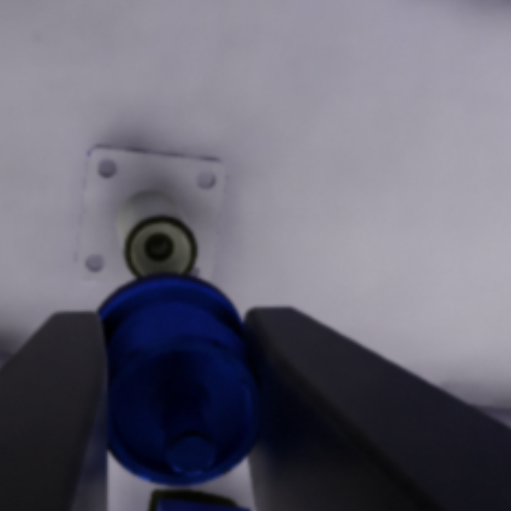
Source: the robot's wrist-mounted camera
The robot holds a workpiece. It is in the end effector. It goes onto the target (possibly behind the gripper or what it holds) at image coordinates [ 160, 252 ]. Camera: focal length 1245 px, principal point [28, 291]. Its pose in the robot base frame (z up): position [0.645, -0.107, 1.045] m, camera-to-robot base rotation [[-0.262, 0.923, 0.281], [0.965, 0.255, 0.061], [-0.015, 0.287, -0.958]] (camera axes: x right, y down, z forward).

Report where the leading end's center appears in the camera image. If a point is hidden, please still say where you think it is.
[164, 344]
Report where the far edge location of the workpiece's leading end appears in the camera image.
[186, 413]
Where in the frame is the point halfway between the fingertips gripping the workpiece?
[153, 367]
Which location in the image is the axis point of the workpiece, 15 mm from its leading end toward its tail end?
[182, 413]
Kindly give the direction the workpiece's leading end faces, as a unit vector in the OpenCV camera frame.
[0.01, -0.33, 0.94]
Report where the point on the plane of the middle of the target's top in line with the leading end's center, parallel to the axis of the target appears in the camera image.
[141, 257]
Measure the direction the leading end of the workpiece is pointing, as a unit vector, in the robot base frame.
[-0.05, -0.02, -1.00]
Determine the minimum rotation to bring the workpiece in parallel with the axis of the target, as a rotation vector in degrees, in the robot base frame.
[1, -3, 0]
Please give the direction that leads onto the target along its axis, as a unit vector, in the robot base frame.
[0.00, 0.00, -1.00]
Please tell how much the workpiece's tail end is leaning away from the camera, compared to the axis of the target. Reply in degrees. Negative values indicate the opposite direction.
2.7
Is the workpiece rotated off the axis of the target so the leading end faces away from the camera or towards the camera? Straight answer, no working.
Towards
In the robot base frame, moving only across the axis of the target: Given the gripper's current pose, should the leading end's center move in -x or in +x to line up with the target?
-x
